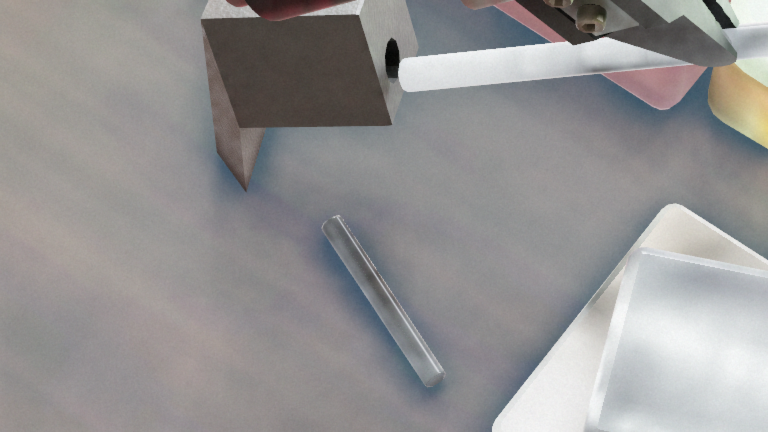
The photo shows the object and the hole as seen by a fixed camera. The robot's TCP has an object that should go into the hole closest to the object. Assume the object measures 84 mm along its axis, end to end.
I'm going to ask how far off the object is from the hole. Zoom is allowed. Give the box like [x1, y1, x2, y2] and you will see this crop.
[320, 0, 550, 230]
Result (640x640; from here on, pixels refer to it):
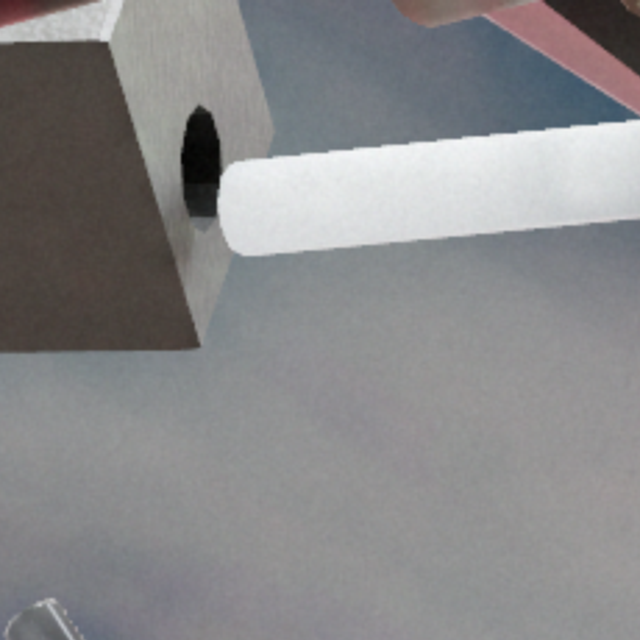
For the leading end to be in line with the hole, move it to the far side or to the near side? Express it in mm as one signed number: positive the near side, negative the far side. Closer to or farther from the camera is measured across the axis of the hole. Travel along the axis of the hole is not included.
-4.8
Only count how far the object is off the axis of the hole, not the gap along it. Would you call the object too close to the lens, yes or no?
Yes
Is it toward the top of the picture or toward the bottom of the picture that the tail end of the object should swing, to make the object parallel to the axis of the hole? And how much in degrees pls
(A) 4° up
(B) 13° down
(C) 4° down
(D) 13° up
C
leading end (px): (230, 210)
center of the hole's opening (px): (201, 168)
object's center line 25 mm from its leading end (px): (571, 176)
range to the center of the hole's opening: 52.0 cm
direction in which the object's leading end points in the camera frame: [-0.93, 0.07, 0.36]
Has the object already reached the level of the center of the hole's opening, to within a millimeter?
no
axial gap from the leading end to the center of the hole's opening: 3.7 mm
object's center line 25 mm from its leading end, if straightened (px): (577, 202)
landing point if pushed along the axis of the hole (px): (180, 211)
